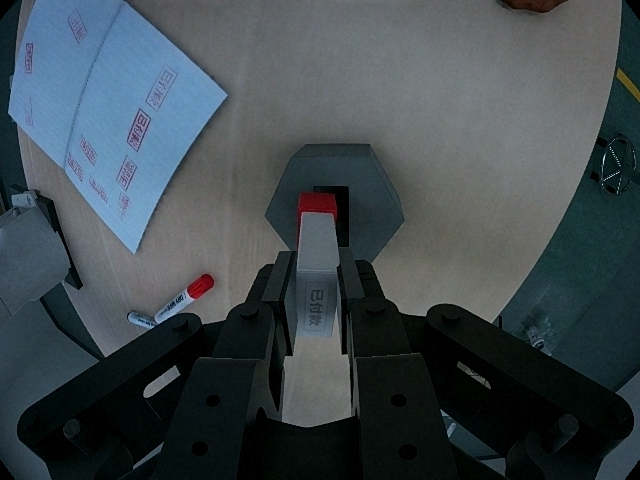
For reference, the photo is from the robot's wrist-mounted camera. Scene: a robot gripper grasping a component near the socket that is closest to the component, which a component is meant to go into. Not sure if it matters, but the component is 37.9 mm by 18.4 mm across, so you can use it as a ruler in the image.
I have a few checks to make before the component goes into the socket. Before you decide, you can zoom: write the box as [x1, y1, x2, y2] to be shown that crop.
[190, 130, 400, 340]
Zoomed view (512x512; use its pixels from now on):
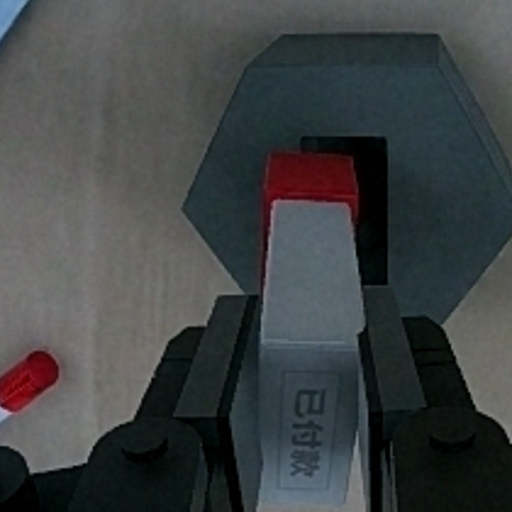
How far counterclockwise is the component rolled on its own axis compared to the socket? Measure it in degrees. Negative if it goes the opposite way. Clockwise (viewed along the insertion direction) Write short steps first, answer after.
Across its leading end, its midline runs from (266,226) to (344,230)
Matched to the socket, that would run from (266,230) to (345,226)
So it's rolled about 7° clockwise
Answer: -7
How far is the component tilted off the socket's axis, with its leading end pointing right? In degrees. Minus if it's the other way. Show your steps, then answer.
Leading end at (305,228)
50 mm back along its center line: (306,367)
If it were straight, that would be at (250,365)
The difference has a component of 53.5 px right
At about 5.96 px/mm, that's 53.5 / 5.96 = 9.0 mm
Its tail end leans asin(9.0 / 50) = 10° that way, so its leading end points left
Answer: -10
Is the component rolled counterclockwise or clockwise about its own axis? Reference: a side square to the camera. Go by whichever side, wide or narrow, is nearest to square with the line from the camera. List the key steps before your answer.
Across its leading end, its midline runs from (266,226) to (344,230)
Square to the camera, that would run from (266,228) to (345,228)
So it's rolled about 4° clockwise
Answer: clockwise
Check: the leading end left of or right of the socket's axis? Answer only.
left
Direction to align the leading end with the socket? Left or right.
right
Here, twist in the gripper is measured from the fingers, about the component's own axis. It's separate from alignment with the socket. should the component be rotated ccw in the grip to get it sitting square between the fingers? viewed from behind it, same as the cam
yes
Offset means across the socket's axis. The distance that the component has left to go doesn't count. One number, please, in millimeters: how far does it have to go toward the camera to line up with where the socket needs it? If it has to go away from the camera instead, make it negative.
+4.0 mm
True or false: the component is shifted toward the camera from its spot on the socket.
False
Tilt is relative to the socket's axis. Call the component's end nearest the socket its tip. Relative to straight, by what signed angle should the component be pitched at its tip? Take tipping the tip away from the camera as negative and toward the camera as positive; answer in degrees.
+4°
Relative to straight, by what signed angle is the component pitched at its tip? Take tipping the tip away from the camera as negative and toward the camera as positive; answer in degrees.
-4°
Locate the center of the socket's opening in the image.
(346,214)
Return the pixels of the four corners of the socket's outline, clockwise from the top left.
(300,135), (387,137), (387,286), (310,282)
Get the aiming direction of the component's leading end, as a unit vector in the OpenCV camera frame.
[-0.02, -0.51, 0.86]
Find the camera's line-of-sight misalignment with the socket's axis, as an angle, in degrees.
28 degrees
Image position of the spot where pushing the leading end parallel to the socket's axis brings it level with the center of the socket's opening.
(310,217)
